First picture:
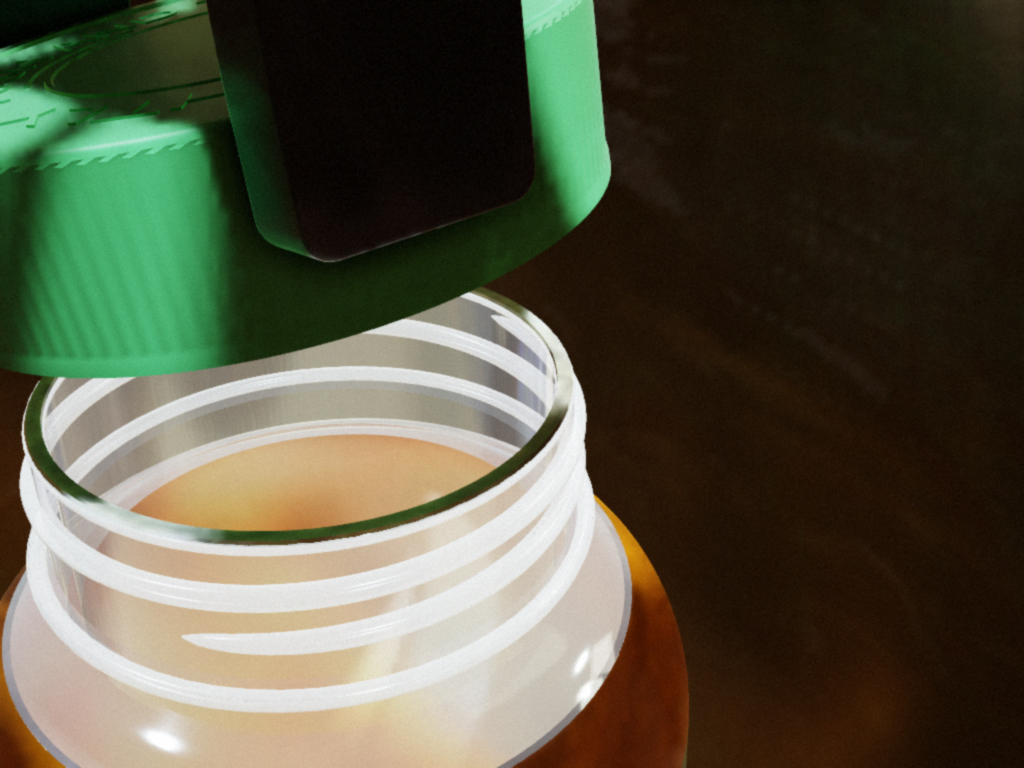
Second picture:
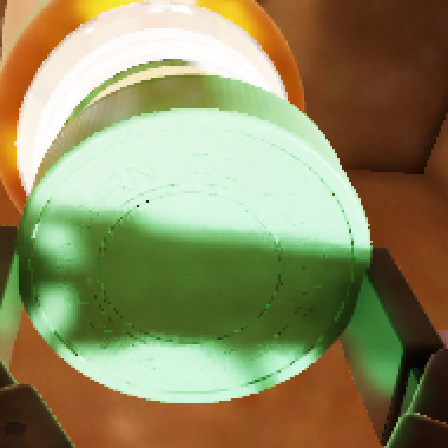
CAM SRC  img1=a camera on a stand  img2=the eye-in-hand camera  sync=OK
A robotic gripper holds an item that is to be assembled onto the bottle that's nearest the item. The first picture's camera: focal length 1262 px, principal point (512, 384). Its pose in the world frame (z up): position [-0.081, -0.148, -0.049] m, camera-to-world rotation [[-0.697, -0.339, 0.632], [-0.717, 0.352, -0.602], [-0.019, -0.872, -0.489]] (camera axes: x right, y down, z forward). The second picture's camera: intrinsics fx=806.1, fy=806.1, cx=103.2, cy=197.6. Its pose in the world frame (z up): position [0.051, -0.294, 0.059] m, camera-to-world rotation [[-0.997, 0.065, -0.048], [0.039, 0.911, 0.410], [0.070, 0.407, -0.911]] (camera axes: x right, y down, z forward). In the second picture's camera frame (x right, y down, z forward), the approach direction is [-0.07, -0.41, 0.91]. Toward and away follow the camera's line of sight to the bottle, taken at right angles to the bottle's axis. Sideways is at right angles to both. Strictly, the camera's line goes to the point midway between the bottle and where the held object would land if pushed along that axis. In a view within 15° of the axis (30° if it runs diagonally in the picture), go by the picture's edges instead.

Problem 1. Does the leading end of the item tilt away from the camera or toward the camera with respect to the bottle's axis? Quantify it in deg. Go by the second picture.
toward, 3 degrees

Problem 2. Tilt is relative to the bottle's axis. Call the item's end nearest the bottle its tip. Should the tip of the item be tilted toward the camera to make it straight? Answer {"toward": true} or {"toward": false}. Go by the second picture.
{"toward": false}

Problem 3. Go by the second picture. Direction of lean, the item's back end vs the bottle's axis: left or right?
left

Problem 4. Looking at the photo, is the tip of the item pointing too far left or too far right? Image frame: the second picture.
It's pointing too far right.

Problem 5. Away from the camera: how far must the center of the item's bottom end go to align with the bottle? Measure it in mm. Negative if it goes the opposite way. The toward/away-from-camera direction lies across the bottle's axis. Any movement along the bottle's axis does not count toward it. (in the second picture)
-0.8

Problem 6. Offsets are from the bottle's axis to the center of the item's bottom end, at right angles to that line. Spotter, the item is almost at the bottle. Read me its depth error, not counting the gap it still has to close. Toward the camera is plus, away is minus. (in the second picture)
-0.8 mm
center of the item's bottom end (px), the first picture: (284, 217)
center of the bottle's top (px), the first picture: (306, 374)
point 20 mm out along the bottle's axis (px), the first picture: (288, 207)
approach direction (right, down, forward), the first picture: [0.02, 0.87, 0.49]
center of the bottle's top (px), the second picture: (172, 185)
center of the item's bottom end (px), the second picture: (186, 222)
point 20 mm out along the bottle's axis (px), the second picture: (185, 221)
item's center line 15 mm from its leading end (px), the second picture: (188, 261)
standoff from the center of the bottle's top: 19.1 mm
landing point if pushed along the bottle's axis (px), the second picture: (173, 188)
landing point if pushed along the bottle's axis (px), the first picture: (302, 377)

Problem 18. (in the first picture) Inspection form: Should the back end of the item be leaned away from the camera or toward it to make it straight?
The back end should be leaned 3° toward the camera.

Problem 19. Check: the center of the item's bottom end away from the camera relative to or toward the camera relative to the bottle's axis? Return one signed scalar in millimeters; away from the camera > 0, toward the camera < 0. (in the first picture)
-0.6

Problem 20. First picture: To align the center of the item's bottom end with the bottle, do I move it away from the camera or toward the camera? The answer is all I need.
away
